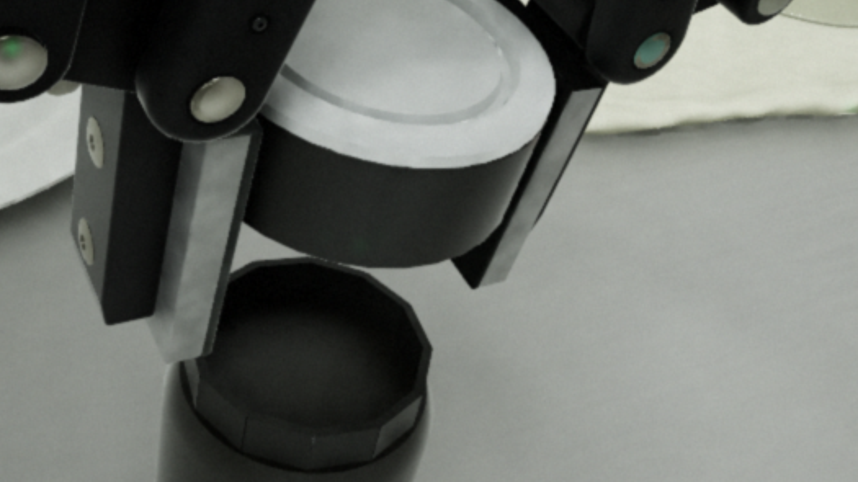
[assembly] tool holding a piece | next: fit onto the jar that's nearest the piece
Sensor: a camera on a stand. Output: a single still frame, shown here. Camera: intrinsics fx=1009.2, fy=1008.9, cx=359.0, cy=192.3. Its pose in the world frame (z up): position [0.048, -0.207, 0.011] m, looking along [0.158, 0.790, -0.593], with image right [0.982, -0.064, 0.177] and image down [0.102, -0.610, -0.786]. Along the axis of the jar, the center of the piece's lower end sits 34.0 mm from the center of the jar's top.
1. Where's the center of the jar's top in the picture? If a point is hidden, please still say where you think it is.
[312, 337]
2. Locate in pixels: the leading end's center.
[350, 147]
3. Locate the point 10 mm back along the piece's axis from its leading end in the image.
[369, 83]
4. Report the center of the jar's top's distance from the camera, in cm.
14.7 cm
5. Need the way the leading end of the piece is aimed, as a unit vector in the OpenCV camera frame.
[-0.23, 0.73, 0.64]
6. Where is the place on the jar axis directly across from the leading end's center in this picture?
[352, 146]
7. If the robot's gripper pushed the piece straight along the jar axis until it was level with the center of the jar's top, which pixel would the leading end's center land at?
[309, 339]
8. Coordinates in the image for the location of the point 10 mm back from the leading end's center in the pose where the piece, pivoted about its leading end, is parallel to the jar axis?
[365, 79]
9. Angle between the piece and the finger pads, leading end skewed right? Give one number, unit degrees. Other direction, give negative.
0
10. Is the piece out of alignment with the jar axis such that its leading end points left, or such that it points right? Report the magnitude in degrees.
Left, 4 degrees
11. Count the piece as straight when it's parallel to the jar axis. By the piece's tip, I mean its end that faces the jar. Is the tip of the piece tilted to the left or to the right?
The tip is tilted to the left.
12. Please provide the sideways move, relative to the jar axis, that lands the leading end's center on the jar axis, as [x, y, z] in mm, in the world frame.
[0.3, 0.4, 0.0]
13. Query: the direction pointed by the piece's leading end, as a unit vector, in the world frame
[-0.05, 0.08, -1.00]
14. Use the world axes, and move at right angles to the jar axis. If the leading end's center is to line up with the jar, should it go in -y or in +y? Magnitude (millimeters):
0 mm
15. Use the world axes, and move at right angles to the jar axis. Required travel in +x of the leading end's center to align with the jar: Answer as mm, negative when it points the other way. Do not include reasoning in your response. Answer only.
0
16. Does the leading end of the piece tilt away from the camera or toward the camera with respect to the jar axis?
Away
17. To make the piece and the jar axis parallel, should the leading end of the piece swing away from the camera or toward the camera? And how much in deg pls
Toward, 4 degrees
